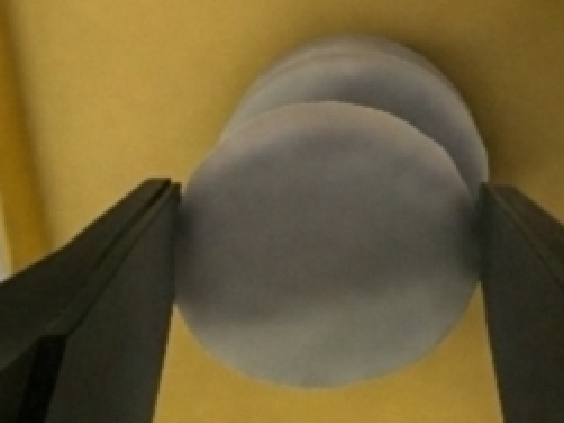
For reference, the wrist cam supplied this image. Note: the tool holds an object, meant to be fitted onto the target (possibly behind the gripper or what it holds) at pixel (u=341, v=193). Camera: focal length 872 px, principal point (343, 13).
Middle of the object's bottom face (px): (324, 242)
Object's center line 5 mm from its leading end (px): (325, 260)
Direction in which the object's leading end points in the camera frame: [-0.06, -0.37, 0.93]
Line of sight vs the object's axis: 36°
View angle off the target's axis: 27°
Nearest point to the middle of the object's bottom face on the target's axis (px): (324, 244)
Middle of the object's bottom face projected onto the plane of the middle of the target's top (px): (342, 191)

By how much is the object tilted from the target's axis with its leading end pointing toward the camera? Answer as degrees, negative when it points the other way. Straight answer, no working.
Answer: 4

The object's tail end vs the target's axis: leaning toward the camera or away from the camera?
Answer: Away

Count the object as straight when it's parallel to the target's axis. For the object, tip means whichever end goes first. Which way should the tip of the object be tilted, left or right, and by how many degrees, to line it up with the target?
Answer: Right, 14 degrees
